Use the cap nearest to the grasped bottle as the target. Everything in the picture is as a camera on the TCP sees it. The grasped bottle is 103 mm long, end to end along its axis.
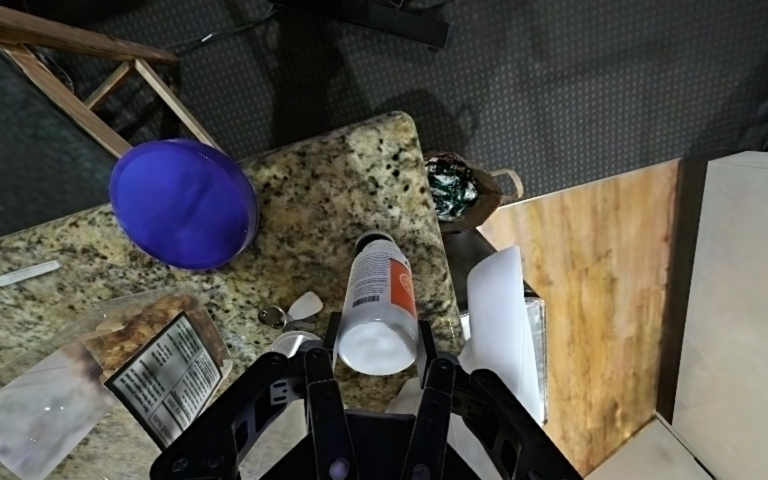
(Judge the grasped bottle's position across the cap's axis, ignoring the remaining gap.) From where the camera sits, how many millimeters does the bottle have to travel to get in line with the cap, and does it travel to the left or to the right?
6 mm, to the left

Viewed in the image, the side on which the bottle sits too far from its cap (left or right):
Right

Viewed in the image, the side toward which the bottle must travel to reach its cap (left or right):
Left

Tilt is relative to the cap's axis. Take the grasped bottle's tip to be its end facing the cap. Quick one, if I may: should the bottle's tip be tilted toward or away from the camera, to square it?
Away

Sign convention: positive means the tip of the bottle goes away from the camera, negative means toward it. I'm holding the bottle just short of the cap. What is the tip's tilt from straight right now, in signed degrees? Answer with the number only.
-7

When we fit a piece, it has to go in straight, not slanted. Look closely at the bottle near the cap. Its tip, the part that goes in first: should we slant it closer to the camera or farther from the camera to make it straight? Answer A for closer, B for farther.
B
